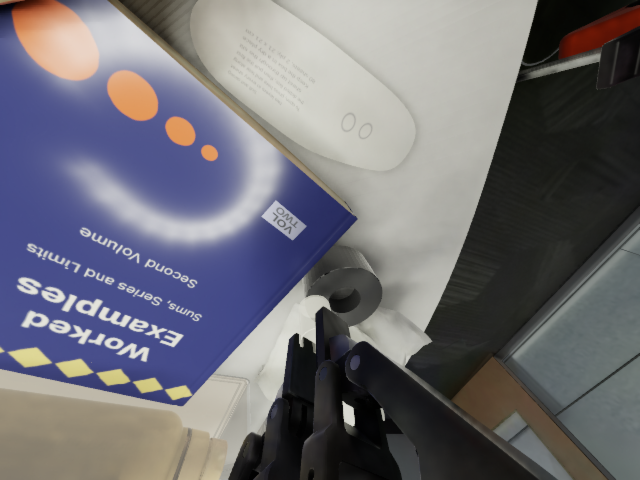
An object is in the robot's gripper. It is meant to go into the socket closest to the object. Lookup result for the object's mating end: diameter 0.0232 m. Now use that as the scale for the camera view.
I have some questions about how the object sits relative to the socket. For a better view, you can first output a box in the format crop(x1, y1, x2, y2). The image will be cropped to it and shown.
crop(220, 200, 400, 380)
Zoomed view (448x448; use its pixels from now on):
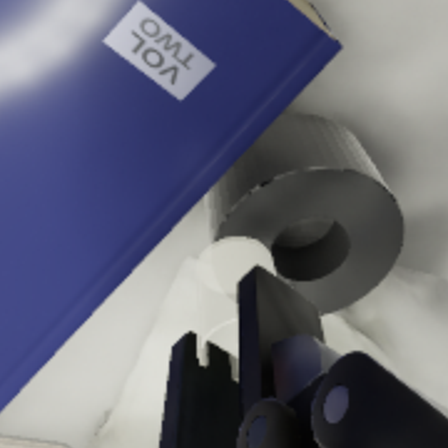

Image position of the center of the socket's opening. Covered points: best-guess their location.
[310, 250]

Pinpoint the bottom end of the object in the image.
[234, 264]

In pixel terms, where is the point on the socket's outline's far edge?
[316, 279]

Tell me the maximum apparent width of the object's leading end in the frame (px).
77 px

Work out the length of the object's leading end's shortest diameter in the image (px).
57 px

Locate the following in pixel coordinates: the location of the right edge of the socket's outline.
[350, 239]

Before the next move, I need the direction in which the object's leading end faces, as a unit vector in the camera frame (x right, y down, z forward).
[-0.12, -0.45, 0.89]

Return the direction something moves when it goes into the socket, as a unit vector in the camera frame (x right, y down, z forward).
[-0.14, -0.44, 0.89]

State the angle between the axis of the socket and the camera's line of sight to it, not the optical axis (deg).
45°

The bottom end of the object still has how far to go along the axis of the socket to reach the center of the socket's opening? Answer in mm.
16 mm

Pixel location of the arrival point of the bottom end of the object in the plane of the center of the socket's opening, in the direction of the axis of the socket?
[228, 228]

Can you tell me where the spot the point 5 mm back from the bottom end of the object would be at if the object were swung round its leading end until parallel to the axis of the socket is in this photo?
[236, 277]

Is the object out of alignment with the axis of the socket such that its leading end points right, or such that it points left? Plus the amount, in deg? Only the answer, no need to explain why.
right, 1°

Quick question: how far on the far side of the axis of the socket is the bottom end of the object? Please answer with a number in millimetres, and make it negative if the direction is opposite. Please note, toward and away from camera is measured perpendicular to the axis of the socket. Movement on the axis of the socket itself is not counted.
-19
